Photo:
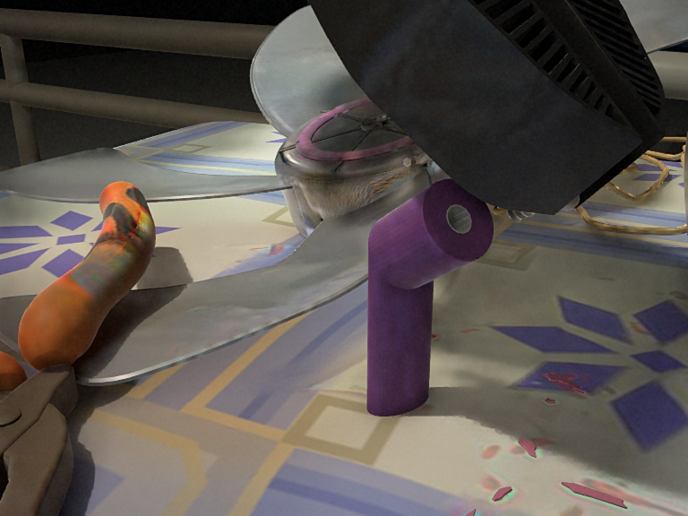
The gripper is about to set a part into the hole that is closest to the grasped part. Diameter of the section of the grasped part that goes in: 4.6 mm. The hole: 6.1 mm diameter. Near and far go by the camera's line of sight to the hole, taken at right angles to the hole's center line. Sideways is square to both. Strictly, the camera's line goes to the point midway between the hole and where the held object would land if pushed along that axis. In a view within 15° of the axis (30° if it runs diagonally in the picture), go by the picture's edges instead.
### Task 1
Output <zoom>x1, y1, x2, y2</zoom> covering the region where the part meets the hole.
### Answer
<zoom>440, 170, 550, 280</zoom>
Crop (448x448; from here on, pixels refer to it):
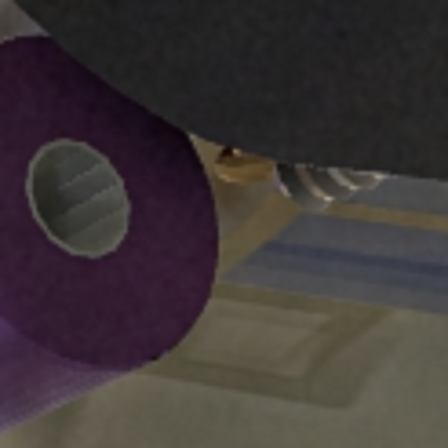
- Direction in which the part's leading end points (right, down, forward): [-0.62, 0.31, 0.72]
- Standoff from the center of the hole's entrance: 8 mm
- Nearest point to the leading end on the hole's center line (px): (176,142)
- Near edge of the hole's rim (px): (40,218)
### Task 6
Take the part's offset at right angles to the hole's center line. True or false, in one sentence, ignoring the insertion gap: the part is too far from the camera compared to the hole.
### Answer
True, it is too far from the camera.
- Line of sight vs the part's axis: 57°
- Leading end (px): (272,184)
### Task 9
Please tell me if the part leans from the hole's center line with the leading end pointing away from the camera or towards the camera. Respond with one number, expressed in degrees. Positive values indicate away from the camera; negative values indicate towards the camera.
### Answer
-11
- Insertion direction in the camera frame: [-0.46, 0.29, 0.84]
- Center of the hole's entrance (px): (78,198)
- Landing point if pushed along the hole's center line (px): (171,237)
